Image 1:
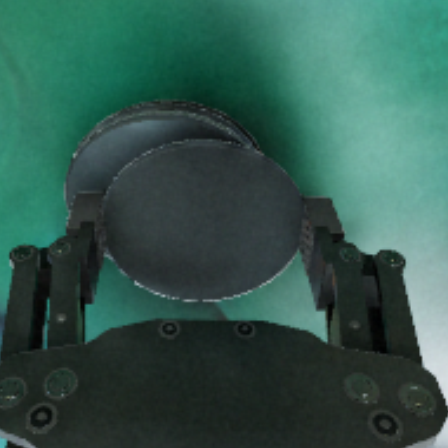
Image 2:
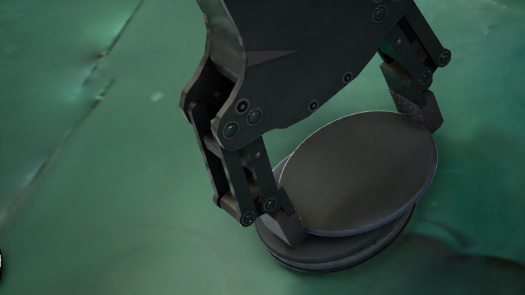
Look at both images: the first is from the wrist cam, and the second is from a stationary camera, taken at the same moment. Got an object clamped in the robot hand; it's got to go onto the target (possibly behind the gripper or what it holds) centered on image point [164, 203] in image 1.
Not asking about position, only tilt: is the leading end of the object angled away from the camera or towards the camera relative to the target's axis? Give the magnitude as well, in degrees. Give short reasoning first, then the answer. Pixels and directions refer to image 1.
If it were straight, the object would be seen about 42° from end-on
It's seen about 41° from end-on
Its rear end leans 42 - 41 = 1° towards the camera, so its leading end points away from the camera
Answer: Away, 1°

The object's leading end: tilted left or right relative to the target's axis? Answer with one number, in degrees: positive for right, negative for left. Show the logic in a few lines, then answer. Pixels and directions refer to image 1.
Leading end at (202, 224)
10 mm back along its center line: (202, 247)
If it were straight, that would be at (202, 247)
The difference has a component of 0.3 px right
At about 3.37 px/mm, that's 0.3 / 3.37 = 0.1 mm
Its rear end leans asin(0.1 / 10) = 1° that way, so its leading end points left
Answer: -1

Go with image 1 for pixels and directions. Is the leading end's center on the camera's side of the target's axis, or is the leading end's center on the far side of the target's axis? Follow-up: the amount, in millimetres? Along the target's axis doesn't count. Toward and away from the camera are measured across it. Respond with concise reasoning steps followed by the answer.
Image 1: leading end at (202, 224), target at (164, 203)
Image 2: leading end at (357, 174), target at (330, 194)
Let g be the gap along the axis, d the offset away from image 1's camera, and s the offset to the right in image 1
s ≈ 11.9 mm
In image 1 it looks 5.9 mm out along the axis: 0.64 g + 0.77 d - 0.04 s = 5.9
In image 2 it looks 2.4 mm out along the axis: 0.71 g - 0.66 d + 0.23 s = 2.4
Solving: g = 4.1 mm, d = 4.9 mm
Answer: Far side, 4.9 mm
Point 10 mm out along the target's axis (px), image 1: (163, 224)
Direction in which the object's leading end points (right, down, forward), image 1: [0.03, -0.53, 0.85]
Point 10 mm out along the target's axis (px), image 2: (321, 178)
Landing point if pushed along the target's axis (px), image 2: (361, 181)
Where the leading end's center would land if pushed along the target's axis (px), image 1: (201, 216)
